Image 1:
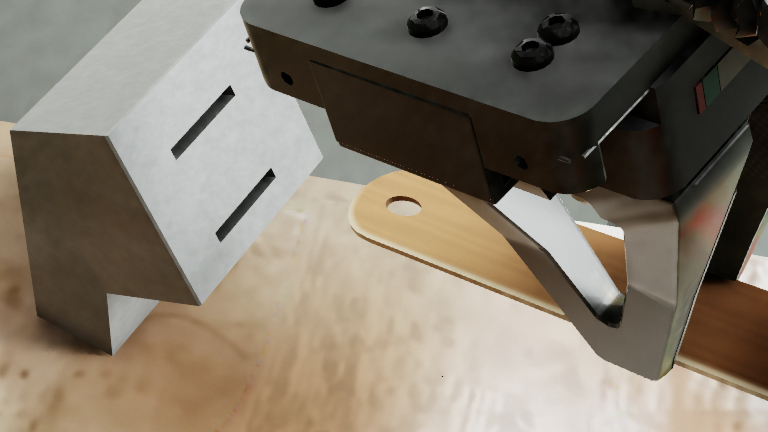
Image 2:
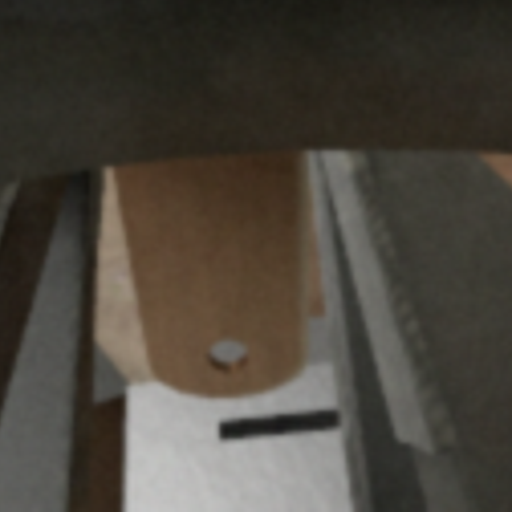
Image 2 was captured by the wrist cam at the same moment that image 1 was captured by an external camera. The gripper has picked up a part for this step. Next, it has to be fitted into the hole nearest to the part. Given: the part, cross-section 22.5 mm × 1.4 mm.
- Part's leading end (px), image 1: [361, 192]
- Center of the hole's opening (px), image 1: [246, 204]
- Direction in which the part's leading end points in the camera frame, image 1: [-0.72, -0.28, 0.63]
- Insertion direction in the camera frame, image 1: [-0.79, -0.07, 0.60]
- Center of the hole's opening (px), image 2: [287, 423]
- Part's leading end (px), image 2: [231, 393]
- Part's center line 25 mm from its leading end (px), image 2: [224, 309]
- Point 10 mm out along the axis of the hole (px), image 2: [276, 406]
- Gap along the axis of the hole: 36 mm
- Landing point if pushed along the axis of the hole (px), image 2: [278, 458]
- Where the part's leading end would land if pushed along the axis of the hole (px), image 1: [242, 182]
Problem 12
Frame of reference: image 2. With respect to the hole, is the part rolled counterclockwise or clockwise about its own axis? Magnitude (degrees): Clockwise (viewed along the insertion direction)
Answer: 1° counterclockwise
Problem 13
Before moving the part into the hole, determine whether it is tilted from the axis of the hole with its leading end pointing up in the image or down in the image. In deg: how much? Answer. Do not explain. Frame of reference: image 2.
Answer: 7° down
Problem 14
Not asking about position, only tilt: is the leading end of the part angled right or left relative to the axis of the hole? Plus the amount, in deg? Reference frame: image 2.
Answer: 10° left
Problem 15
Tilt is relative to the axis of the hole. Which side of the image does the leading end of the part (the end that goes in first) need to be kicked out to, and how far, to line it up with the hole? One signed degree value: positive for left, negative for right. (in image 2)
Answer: -10°
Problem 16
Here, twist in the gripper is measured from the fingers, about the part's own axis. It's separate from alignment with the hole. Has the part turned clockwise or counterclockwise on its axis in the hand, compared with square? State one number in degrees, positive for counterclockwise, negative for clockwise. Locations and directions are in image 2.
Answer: 0
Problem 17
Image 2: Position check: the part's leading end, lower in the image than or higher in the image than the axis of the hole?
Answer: Lower
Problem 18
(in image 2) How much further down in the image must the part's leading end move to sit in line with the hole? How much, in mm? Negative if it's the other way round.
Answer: -5
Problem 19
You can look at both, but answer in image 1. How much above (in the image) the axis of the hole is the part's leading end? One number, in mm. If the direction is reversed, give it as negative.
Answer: 5
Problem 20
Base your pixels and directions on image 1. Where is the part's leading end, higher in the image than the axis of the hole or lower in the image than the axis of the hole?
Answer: Higher
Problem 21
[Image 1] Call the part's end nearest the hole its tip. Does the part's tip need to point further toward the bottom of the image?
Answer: Yes
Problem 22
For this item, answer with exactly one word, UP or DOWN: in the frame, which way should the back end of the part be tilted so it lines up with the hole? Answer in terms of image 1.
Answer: UP
